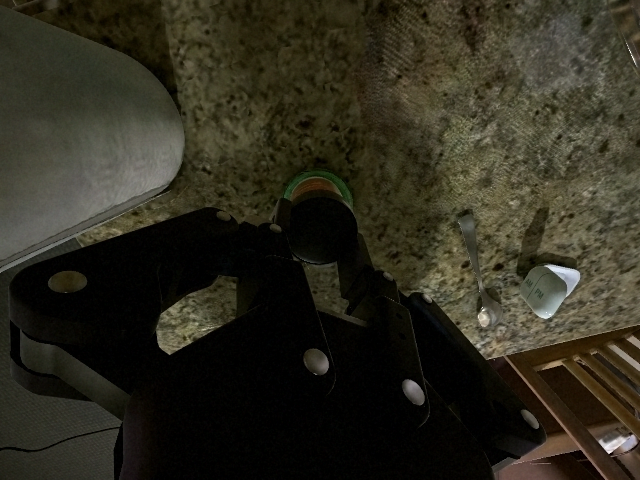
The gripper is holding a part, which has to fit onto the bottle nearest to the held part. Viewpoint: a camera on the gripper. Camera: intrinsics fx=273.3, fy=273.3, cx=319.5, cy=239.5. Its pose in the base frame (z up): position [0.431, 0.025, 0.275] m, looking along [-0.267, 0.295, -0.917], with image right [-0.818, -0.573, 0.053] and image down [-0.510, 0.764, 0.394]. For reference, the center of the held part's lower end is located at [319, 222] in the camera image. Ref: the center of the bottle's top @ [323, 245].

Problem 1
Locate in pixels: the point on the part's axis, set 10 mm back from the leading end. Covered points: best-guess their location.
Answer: [319, 230]

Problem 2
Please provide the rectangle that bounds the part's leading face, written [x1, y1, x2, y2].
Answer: [283, 188, 353, 252]

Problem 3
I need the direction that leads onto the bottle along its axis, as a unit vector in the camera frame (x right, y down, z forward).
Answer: [-0.05, -0.39, 0.92]

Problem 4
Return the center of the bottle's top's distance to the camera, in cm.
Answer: 17.3 cm

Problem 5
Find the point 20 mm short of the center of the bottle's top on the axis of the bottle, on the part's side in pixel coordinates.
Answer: [325, 260]

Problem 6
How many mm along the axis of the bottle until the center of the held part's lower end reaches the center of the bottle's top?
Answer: 11.1 mm

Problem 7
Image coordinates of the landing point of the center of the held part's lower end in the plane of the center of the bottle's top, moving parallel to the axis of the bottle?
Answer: [318, 216]

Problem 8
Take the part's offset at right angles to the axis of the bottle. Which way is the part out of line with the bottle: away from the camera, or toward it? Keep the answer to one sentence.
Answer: It is out of line toward the camera.

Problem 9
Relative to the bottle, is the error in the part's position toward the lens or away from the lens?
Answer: Toward the lens

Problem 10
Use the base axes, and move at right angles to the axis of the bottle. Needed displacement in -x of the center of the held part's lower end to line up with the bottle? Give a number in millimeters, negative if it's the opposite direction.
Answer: 13.7

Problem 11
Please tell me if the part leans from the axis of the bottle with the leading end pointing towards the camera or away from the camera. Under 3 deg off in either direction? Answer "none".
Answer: towards

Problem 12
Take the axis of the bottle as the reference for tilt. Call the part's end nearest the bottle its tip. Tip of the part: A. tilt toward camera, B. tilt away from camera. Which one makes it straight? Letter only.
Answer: B

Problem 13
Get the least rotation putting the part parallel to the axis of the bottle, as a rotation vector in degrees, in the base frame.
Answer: [6, 3, 0]

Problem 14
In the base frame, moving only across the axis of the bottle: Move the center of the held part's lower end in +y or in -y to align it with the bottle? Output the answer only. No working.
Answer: +y

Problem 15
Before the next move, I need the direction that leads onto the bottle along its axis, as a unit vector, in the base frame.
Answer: [0.00, 0.00, -1.00]
